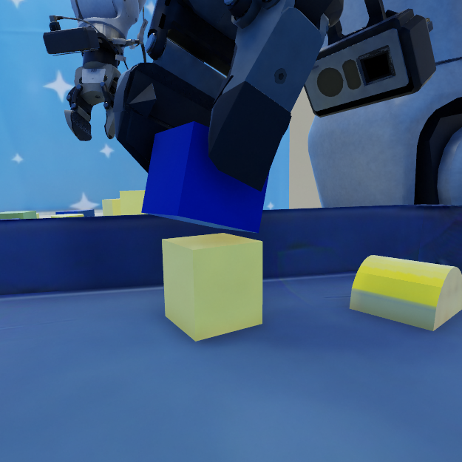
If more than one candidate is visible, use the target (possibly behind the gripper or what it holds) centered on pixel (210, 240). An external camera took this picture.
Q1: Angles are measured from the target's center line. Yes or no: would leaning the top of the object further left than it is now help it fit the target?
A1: yes

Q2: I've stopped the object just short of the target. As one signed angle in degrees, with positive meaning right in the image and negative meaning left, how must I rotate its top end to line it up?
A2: -12°

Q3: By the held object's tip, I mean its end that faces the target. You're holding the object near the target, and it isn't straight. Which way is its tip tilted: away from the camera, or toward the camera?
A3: toward

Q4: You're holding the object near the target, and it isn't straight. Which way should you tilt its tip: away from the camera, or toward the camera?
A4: away

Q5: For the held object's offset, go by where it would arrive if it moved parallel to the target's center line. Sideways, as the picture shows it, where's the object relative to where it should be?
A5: Too far left
